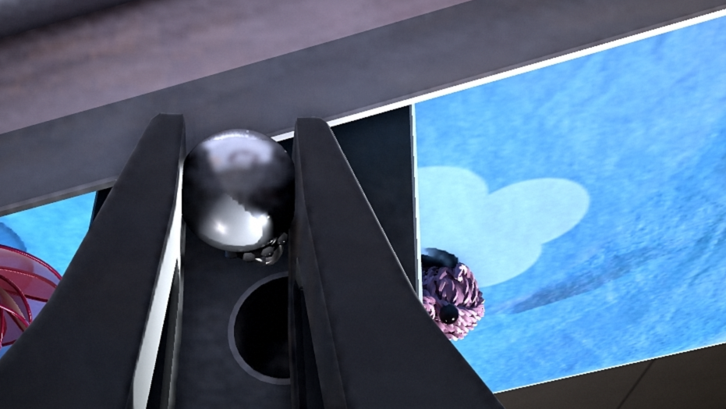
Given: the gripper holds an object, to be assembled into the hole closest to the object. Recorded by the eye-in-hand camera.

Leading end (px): (267, 262)
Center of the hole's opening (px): (288, 325)
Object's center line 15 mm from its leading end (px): (240, 195)
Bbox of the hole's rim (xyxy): [234, 276, 343, 378]
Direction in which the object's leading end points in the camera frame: [0.14, 0.60, 0.78]
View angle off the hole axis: 27°
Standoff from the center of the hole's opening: 12.1 mm
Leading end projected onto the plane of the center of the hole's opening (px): (283, 307)
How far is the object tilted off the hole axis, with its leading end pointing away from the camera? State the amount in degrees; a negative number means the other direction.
-1
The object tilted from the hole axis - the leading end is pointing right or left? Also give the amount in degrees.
Right, 1°
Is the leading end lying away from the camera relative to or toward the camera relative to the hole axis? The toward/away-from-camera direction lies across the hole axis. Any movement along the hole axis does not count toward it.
Away
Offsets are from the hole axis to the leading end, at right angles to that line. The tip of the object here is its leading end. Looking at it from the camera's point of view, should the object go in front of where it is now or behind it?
front
